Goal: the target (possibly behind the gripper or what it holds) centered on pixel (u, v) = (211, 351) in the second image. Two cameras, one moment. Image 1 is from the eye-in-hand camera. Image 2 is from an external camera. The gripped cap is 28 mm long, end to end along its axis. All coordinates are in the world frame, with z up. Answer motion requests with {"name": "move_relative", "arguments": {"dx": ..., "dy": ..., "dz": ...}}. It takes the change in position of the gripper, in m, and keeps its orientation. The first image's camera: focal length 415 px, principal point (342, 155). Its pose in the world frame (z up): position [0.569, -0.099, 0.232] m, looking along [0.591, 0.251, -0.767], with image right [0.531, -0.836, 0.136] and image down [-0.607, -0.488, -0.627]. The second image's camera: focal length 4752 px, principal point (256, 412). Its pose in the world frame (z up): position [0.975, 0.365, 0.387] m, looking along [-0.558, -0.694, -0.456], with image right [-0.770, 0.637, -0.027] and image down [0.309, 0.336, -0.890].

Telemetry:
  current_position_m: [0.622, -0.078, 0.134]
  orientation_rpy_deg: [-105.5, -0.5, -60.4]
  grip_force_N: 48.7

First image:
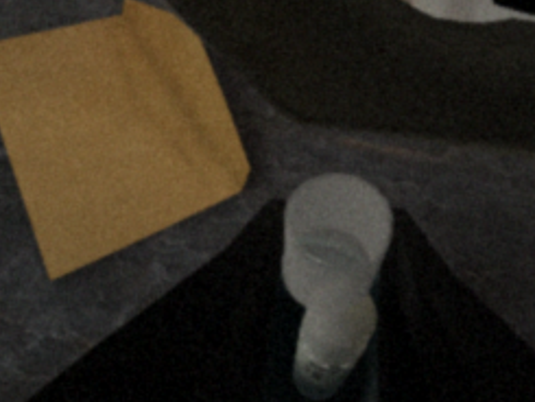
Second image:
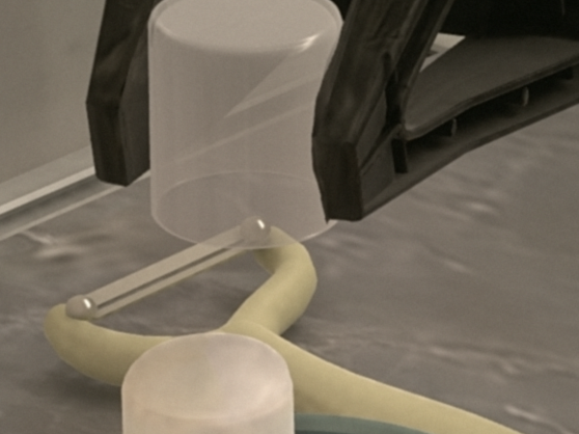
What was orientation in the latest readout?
[-105.5, -0.5, -60.4]
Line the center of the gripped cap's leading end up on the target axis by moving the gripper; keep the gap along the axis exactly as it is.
{"name": "move_relative", "arguments": {"dx": 0.000, "dy": -0.009, "dz": 0.000}}
